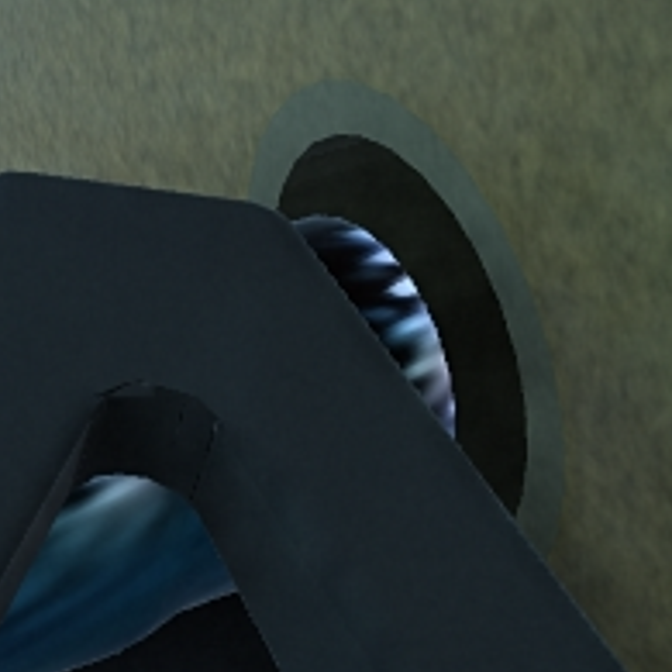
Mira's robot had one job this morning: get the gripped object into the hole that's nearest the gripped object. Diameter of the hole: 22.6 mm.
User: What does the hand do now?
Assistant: Tilt the gripped object's tail end 3° farther from the camera, pivoting on its leading end. Then slide it straight in.
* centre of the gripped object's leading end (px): [358, 371]
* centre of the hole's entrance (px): [390, 351]
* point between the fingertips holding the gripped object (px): [93, 346]
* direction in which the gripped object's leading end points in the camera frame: [0.84, -0.23, 0.49]
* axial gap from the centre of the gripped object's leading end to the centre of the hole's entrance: 2.0 mm
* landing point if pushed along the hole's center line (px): [391, 360]
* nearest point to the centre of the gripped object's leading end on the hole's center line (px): [357, 362]
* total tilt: 4°
